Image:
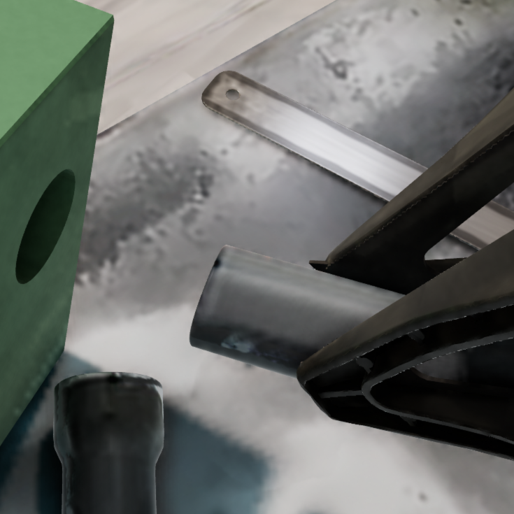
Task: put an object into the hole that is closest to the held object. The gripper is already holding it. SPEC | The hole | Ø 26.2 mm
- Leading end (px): (205, 294)
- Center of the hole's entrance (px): (46, 227)
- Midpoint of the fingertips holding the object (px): (328, 333)
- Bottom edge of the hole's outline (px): (21, 284)
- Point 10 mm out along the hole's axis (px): (88, 245)
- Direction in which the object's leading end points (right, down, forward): [-0.92, -0.28, 0.27]
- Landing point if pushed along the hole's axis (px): (51, 226)
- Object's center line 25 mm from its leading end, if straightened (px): (321, 345)
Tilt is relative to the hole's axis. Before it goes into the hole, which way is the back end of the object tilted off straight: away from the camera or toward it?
The back end is tilted 2° toward the camera.
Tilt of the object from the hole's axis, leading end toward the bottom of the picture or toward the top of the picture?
Down
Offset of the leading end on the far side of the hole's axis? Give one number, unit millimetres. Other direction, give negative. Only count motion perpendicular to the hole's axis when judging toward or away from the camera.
3.1
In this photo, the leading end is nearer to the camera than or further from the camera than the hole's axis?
Further
